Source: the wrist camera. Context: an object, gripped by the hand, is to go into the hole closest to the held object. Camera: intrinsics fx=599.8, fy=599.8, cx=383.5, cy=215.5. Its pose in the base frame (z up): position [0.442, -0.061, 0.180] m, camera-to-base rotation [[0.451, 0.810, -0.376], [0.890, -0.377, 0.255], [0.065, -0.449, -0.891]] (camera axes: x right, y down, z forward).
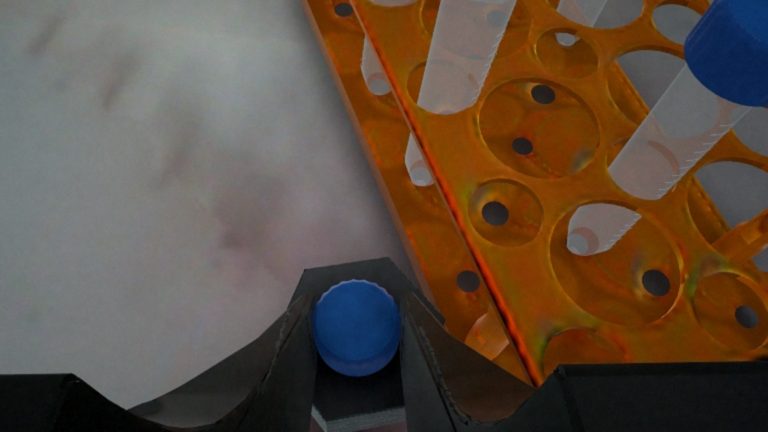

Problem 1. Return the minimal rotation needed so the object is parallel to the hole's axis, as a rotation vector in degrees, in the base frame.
[-4, 0, 0]
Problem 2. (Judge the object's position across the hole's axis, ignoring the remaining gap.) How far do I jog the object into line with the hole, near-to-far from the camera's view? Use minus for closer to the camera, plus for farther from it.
+1 mm
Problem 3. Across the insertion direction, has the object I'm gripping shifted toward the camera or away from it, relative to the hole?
It has shifted toward the camera.
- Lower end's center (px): (357,333)
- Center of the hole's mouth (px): (359,333)
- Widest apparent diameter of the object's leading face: 85 px
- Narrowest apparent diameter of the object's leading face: 83 px
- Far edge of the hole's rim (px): (363,292)
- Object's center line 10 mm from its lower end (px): (356,322)
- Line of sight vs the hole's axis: 16°
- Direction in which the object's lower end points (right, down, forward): [-0.01, 0.43, 0.90]
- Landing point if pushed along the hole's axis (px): (357,336)
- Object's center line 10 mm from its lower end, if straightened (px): (358,321)
